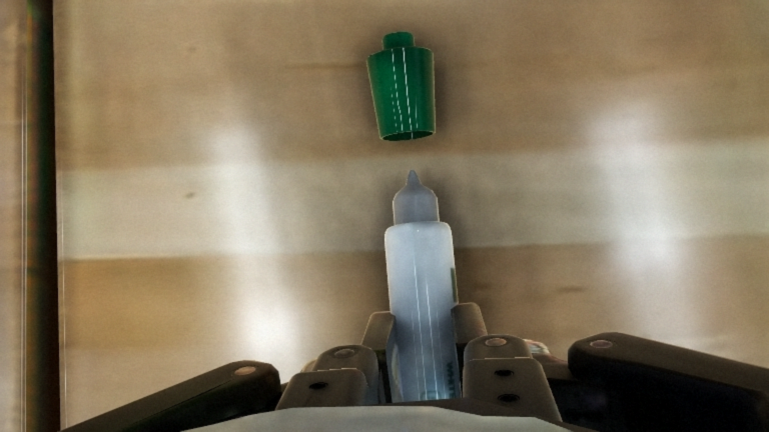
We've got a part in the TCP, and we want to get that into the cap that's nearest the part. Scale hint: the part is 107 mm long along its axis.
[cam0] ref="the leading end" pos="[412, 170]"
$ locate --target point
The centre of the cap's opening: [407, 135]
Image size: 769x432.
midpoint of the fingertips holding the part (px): [428, 344]
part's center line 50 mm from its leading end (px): [428, 361]
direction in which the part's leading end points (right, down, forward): [-0.08, -0.98, 0.16]
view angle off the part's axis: 77°
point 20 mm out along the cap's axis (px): [415, 209]
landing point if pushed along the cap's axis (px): [408, 134]

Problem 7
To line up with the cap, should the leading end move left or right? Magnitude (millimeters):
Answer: left, 0.2 mm

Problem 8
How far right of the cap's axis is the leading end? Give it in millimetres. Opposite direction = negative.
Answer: 0.2

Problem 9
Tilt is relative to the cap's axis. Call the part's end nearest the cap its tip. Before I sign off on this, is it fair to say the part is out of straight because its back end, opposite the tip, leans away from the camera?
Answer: No

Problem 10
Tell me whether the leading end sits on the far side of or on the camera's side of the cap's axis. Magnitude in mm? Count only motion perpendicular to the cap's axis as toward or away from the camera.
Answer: camera's side, 1.7 mm

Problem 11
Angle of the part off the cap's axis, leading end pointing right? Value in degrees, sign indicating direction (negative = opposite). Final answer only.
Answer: 1
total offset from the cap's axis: 1.7 mm
